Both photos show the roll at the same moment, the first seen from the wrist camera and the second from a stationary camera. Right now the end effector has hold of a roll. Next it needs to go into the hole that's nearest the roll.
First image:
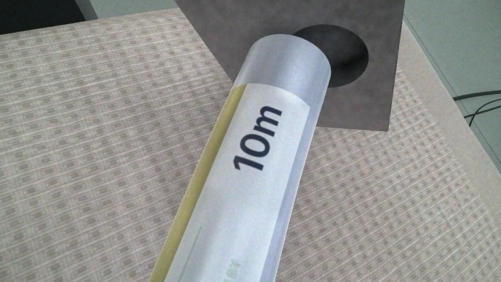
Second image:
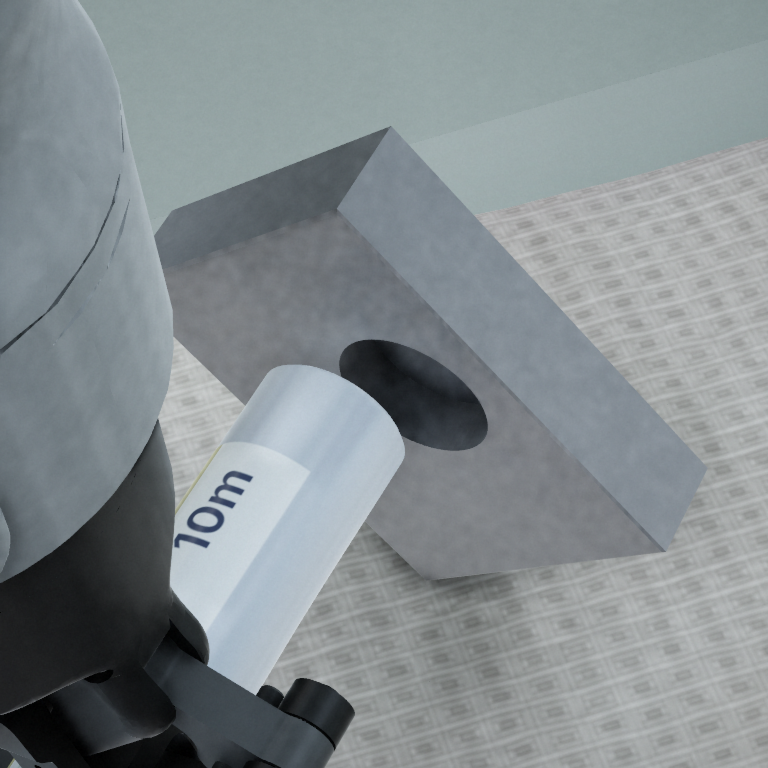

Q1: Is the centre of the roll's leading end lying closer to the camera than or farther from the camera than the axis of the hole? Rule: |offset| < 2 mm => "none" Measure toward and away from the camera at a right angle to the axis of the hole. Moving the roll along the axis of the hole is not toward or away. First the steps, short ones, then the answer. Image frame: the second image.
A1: The second image: leading end at (336, 415), hole at (412, 396)
The first image: leading end at (288, 67), hole at (322, 60)
Let g be the gap along the axis, d the offset away from the second image's camera, and s the offset to the right in the second image
s ≈ -13.1 mm
In the second image it looks 13.0 mm out along the axis: 0.87 g + 0.5 d + 0.01 s = 13.0
In the first image it looks -13.9 mm across the axis (right is positive): -0.69 d + 0.73 s = -13.9
Solving: g = 11.5 mm, d = 6.3 mm
=> Farther
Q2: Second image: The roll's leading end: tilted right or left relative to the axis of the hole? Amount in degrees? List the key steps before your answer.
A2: Leading end at (336, 415)
50 mm back along its center line: (230, 580)
If it were straight, that would be at (233, 582)
The difference has a component of 3.6 px left
At about 4.46 px/mm, that's 3.6 / 4.46 = 0.8 mm
Its back end leans asin(0.8 / 50) = 1° that way, so its leading end points right
=> 1° right
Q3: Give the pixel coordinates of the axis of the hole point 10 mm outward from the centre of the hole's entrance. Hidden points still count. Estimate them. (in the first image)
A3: (318, 77)
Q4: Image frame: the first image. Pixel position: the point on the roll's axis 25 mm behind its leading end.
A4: (271, 113)
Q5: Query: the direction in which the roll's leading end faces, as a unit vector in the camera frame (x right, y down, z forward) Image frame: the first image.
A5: [0.33, -0.87, 0.36]
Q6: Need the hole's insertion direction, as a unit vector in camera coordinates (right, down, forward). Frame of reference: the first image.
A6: [0.32, -0.88, 0.35]
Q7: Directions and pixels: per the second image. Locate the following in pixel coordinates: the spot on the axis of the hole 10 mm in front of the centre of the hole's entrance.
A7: (393, 428)
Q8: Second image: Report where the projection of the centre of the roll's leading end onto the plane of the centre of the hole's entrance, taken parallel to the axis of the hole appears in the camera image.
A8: (358, 379)
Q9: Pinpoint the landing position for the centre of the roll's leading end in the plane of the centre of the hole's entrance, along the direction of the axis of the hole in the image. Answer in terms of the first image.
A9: (294, 48)
